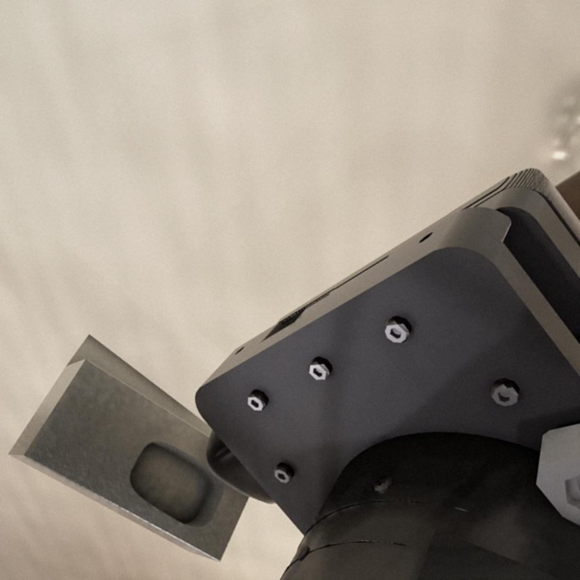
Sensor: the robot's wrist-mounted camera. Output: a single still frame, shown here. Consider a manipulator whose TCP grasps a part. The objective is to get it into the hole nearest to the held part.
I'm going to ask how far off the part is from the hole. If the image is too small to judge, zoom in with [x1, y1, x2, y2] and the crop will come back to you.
[20, 270, 330, 580]
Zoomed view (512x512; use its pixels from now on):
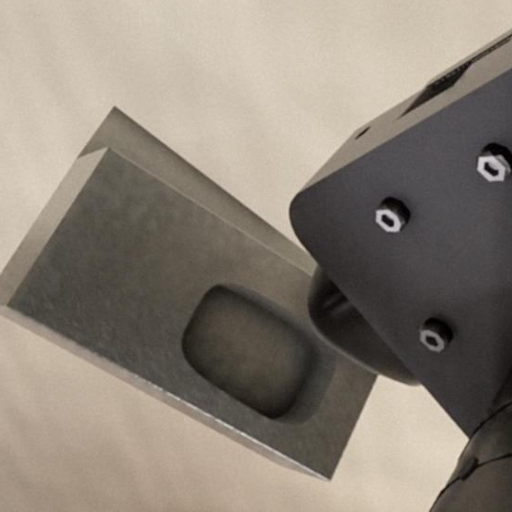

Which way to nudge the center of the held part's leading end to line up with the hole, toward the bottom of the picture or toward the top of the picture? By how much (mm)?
down, 7.1 mm

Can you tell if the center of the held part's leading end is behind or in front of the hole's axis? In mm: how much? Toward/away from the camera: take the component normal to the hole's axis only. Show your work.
Leading end at (351, 332), hole at (261, 352)
Gap along the axis ≈ 13.7 mm
Pushed straight in, it lands at (326, 330)
Its miss has a component of 61.0 px away from the viewer
Scale that way ≈ 3.57 px/mm
Offset = 61.0 / 3.57 = 17.1 mm
Answer: behind, 17.1 mm

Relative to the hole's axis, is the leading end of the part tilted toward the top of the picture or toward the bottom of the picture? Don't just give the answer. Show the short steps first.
Leading end at (351, 332)
10 mm back along its center line: (376, 318)
If it were straight, that would be at (371, 333)
The difference has a component of 15.8 px toward the top of the picture
At about 4.31 px/mm, that's 15.8 / 4.31 = 3.7 mm
Its tail end leans asin(3.7 / 10) = 22° that way, so its leading end points toward the bottom of the picture
Answer: down

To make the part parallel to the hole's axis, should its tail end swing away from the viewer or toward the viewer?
toward

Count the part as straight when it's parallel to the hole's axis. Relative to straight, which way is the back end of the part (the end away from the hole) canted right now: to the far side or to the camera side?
Far side
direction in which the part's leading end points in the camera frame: [-0.66, 0.50, 0.57]
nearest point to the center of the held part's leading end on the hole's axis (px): (285, 356)
